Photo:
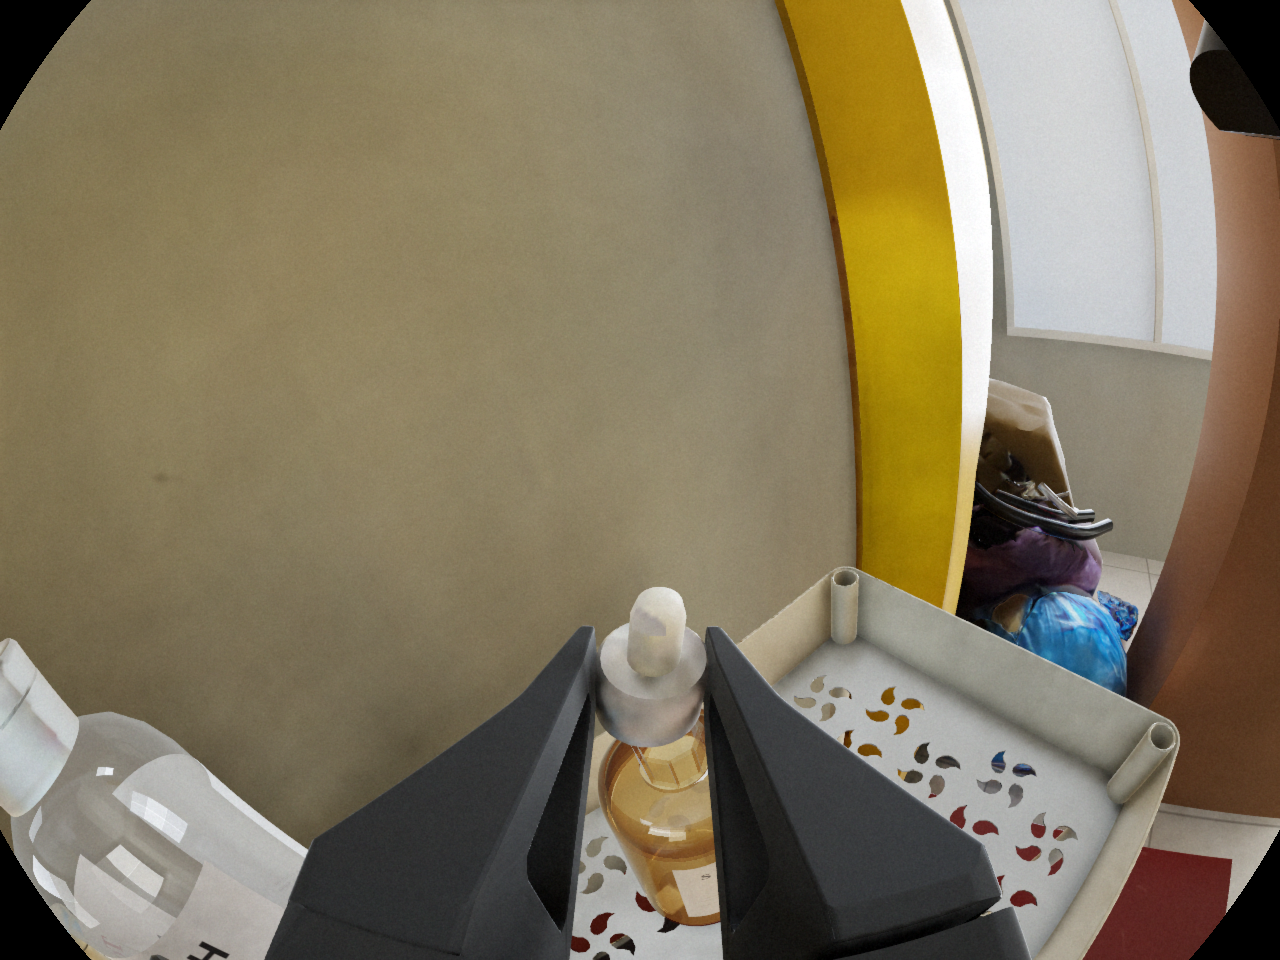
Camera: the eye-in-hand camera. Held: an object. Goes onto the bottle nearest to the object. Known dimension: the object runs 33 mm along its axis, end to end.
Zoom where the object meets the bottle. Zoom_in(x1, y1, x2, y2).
zoom_in(450, 550, 790, 890)
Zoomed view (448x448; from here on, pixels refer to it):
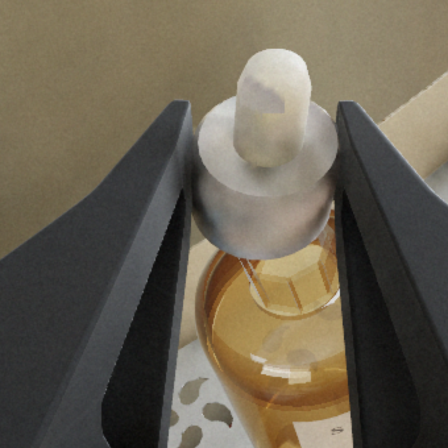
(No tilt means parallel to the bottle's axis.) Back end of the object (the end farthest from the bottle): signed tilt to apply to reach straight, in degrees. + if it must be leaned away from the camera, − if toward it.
8.2°
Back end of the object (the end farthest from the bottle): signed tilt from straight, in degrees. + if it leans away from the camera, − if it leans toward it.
-8.2°
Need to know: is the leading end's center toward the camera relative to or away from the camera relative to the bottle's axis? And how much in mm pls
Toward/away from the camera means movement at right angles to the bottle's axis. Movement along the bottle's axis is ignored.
Toward, 3.8 mm
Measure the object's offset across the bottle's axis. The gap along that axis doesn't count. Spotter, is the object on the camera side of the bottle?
Yes
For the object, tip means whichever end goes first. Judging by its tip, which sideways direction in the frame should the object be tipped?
Right
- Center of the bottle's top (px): (284, 241)
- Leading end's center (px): (261, 200)
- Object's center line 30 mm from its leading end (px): (260, 84)
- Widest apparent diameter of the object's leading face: 141 px
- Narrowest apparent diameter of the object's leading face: 113 px
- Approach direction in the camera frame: [0.22, 0.88, 0.42]
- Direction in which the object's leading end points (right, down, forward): [0.01, 0.86, 0.52]
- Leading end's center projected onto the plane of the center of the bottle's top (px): (282, 258)
